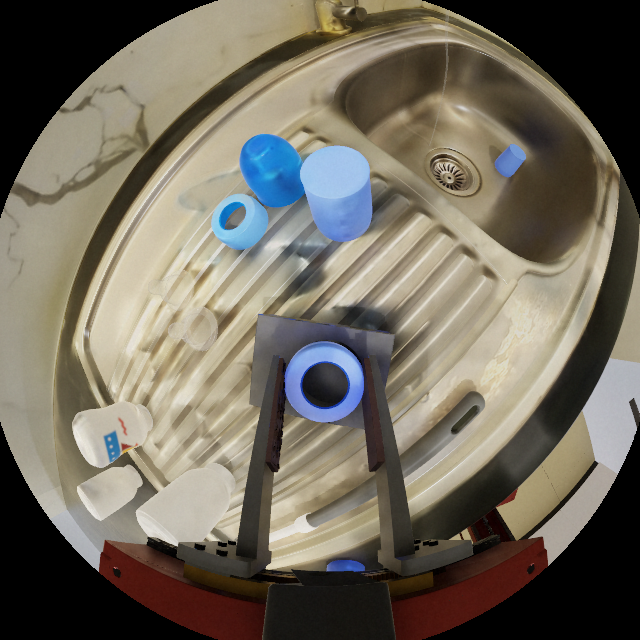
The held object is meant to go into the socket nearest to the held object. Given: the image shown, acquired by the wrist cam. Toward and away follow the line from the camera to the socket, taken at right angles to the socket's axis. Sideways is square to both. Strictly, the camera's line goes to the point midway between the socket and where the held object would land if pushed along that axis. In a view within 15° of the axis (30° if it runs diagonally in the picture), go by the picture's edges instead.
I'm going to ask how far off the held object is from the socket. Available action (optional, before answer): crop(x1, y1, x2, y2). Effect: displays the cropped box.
crop(280, 320, 420, 460)
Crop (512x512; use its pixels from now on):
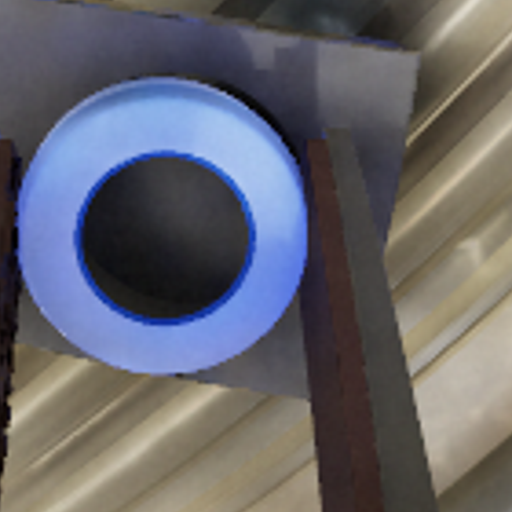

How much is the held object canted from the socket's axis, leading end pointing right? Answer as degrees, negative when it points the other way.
-6

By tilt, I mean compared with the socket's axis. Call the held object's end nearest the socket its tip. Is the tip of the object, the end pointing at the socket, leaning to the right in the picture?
No

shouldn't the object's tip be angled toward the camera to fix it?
yes

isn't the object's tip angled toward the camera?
no
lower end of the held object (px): (160, 215)
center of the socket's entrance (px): (174, 204)
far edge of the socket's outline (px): (111, 309)
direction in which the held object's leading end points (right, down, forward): [-0.01, 0.09, 1.00]
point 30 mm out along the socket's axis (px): (143, 258)
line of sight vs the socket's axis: 16°
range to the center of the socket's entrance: 14.3 cm
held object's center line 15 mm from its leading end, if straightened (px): (144, 241)
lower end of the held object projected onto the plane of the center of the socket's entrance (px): (167, 204)
